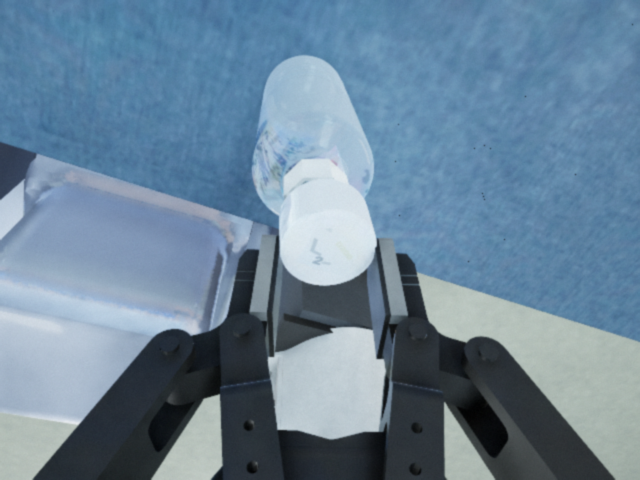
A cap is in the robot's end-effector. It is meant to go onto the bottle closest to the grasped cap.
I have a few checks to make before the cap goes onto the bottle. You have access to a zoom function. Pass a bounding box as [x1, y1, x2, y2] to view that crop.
[240, 130, 370, 260]
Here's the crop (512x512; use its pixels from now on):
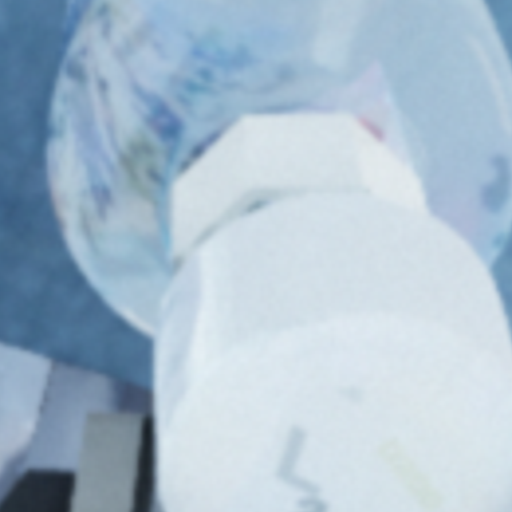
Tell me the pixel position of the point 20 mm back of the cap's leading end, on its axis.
(348, 470)
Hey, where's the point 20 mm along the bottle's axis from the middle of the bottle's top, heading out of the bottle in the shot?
(319, 419)
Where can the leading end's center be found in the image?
(328, 336)
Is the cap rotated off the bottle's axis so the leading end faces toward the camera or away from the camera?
Toward
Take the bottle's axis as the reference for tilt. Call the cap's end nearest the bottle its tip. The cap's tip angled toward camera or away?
toward
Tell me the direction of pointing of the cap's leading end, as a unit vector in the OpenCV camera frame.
[-0.08, -0.62, 0.78]
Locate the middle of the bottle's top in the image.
(308, 308)
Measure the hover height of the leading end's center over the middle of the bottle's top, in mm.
5 mm
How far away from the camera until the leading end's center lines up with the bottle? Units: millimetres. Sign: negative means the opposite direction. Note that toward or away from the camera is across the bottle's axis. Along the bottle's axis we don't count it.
-1
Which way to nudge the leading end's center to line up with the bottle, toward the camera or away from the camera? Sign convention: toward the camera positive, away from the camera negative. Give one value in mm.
1
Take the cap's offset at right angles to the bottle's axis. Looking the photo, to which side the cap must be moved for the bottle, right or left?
Left
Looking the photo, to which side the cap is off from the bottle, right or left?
Right
